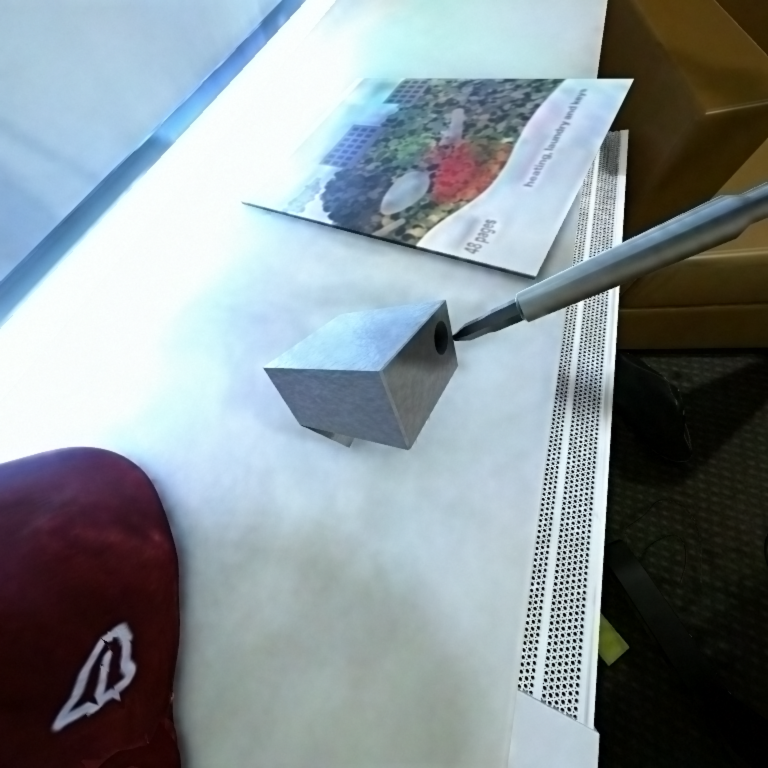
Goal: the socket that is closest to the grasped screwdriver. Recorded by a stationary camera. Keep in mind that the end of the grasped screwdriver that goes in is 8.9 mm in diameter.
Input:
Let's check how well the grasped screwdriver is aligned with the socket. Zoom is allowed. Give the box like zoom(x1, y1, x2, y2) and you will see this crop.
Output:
zoom(400, 250, 560, 410)
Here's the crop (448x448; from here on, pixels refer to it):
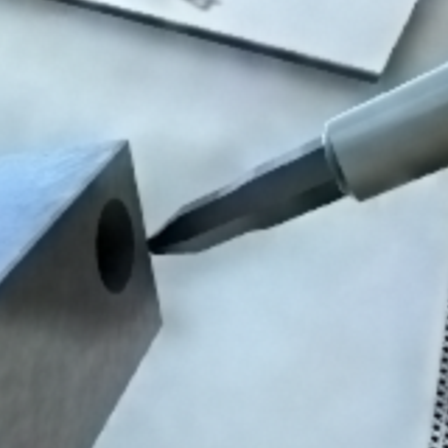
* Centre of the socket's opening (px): [116, 246]
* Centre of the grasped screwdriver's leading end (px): [150, 247]
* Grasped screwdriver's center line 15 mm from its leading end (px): [277, 191]
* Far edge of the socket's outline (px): [134, 245]
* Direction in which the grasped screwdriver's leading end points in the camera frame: [-0.74, 0.29, 0.61]
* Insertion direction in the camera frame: [-0.81, -0.05, 0.58]
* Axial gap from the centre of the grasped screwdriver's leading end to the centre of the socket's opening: 0.4 mm
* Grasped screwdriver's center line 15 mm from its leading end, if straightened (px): [286, 240]
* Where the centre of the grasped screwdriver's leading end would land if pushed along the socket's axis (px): [147, 247]

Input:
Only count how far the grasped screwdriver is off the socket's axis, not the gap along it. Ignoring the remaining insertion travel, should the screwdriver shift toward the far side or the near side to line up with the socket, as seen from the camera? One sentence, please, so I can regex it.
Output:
It should shift toward the near side.
